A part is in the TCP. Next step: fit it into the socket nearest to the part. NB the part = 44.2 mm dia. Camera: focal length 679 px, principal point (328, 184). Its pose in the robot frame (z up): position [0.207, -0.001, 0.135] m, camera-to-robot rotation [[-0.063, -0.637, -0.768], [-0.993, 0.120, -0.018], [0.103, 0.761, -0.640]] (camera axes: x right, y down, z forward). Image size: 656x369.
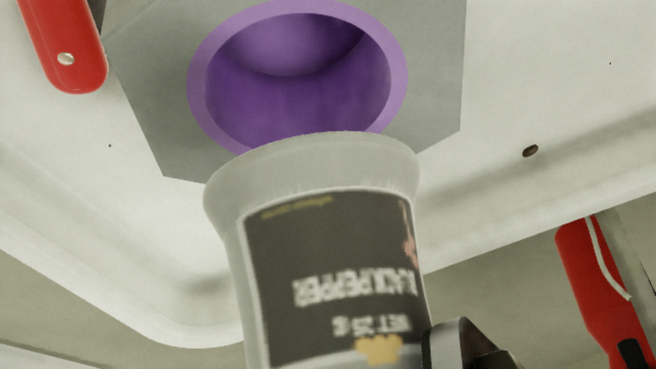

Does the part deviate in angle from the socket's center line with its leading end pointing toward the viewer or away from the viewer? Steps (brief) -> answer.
If it were straight, the part would be seen about 50° from end-on
It's seen about 66° from end-on
Its back end leans 66 - 50 = 16° away from the viewer, so its leading end points toward the viewer
So: Toward
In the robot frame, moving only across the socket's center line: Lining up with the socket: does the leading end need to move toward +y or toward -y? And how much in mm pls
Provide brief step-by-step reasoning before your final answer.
Move to the right ≈ -0.5 mm, along [-0.01, -1.00, 0.00]
Move away from the viewer ≈ 6.9 mm, along [-1.00, 0.01, 0.00]
y: -0.5 × -1.0 + 6.9 × 0.01 = 0.6 mm
So: +y, 0.6 mm
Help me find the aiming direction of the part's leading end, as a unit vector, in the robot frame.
[0.28, 0.06, -0.96]
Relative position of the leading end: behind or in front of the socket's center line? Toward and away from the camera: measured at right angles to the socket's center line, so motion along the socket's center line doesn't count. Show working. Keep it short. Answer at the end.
Leading end at (311, 183), socket at (298, 91)
Gap along the axis ≈ 35.5 mm
Pushed straight in, it lands at (298, 69)
Its miss has a component of 21.7 px toward the viewer
Scale that way ≈ 3.15 px/mm
Offset = 21.7 / 3.15 = 6.9 mm
So: In front
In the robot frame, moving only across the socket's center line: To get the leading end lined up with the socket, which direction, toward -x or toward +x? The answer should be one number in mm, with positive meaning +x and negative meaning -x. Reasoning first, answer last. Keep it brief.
Move to the right ≈ -0.5 mm, along [-0.01, -1.00, 0.00]
Move away from the viewer ≈ 6.9 mm, along [-1.00, 0.01, 0.00]
x: -0.5 × -0.01 + 6.9 × -1.0 = -6.9 mm
So: -6.9
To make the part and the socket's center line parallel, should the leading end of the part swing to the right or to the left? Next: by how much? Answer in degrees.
Right, 3°
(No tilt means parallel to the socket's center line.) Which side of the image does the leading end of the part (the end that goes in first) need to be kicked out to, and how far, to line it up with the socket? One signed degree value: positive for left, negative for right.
-3°
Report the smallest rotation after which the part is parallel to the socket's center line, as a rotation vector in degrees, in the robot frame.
[-3, 16, 0]
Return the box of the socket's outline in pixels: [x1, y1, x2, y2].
[203, 13, 391, 155]
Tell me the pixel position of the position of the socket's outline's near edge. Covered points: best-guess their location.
(289, 13)
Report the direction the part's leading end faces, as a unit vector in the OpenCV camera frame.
[-0.17, -0.90, 0.40]
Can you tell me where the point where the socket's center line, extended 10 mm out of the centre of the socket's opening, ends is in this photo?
(301, 120)
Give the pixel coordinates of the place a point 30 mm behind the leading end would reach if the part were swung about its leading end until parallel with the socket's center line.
(326, 312)
